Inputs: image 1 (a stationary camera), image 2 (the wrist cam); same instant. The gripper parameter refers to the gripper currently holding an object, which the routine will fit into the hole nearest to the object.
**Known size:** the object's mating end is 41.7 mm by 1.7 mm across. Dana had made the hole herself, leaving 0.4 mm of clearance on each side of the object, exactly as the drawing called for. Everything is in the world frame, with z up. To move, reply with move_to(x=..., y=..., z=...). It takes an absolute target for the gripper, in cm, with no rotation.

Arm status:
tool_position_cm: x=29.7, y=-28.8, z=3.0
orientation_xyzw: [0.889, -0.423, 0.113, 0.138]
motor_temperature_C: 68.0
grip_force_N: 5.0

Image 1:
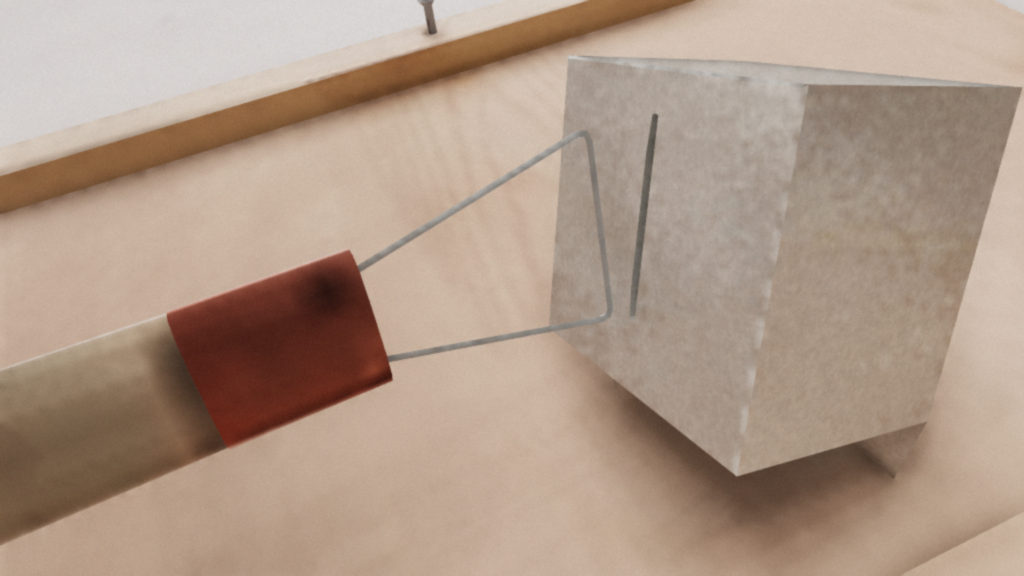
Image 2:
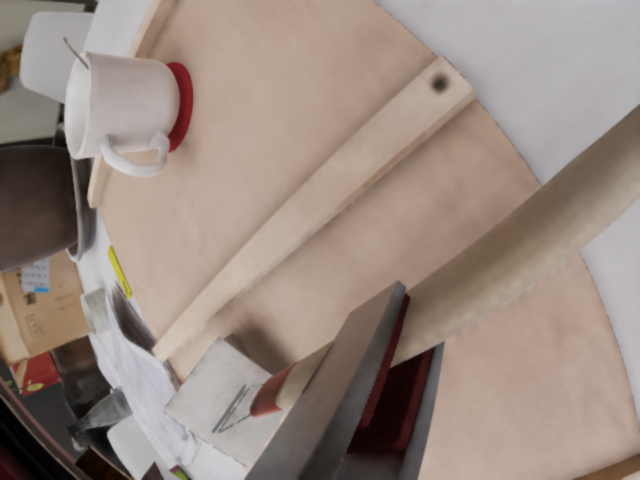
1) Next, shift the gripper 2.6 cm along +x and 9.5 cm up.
move_to(x=32.3, y=-28.8, z=12.5)
